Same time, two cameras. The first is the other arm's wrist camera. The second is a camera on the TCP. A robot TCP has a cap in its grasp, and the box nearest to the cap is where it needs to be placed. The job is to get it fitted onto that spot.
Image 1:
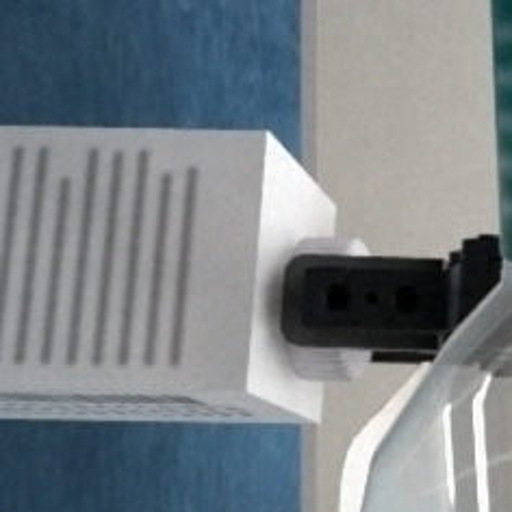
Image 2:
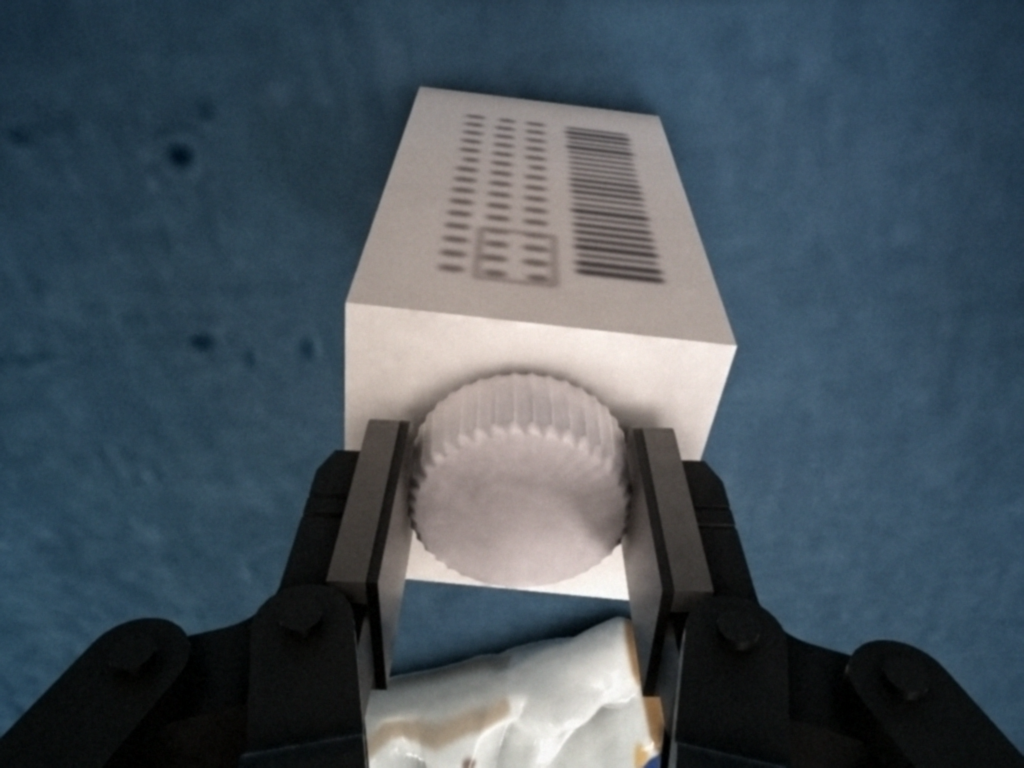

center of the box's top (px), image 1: (296, 288)
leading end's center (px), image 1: (305, 308)
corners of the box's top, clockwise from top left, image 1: (267, 129), (336, 205), (320, 424), (246, 392)
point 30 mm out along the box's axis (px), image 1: (414, 290)
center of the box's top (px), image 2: (519, 471)
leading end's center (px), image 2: (520, 459)
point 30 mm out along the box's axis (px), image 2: (516, 604)
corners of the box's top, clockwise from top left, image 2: (344, 301), (738, 345), (655, 603), (342, 573)
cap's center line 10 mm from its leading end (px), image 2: (520, 499)
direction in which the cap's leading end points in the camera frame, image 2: [0.01, -0.58, 0.81]
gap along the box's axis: 2.6 mm
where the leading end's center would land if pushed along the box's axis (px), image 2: (520, 449)
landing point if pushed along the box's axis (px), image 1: (295, 308)
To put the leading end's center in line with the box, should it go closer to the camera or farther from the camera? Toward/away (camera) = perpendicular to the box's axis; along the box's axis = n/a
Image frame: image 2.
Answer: farther
